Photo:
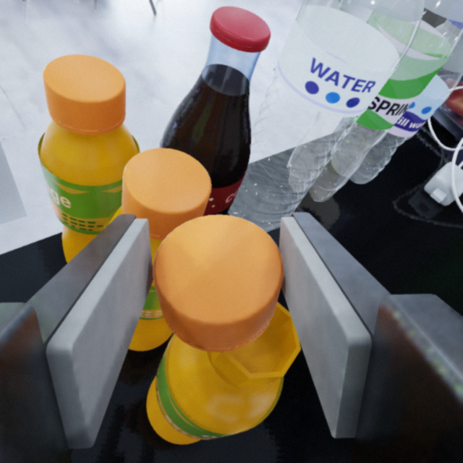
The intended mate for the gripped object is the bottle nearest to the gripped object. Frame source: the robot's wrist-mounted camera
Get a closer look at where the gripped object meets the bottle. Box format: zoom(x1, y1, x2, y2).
zoom(80, 183, 360, 463)
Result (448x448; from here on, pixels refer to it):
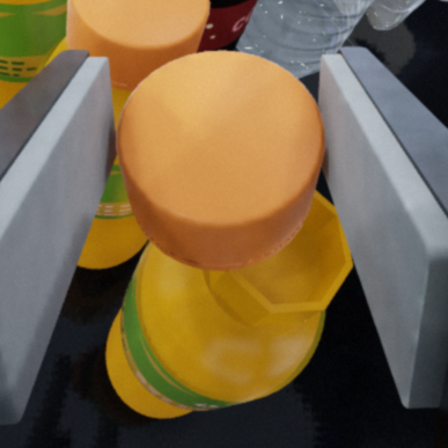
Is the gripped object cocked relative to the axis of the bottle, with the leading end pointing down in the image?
yes
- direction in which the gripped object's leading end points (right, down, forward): [-0.03, 0.61, 0.79]
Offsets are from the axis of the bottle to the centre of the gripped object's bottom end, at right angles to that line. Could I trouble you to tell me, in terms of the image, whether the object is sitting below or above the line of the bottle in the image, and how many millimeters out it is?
Above, 7.0 mm
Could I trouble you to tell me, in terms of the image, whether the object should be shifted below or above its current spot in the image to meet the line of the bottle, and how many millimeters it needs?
Below, 7.0 mm
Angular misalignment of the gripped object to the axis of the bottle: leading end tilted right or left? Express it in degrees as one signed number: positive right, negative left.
+14.0
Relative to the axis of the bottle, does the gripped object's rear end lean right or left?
left
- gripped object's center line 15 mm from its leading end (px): [221, 135]
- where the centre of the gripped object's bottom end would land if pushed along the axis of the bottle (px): [210, 197]
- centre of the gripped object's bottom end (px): [221, 179]
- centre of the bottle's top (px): [287, 240]
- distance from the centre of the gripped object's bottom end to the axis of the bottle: 16.7 mm
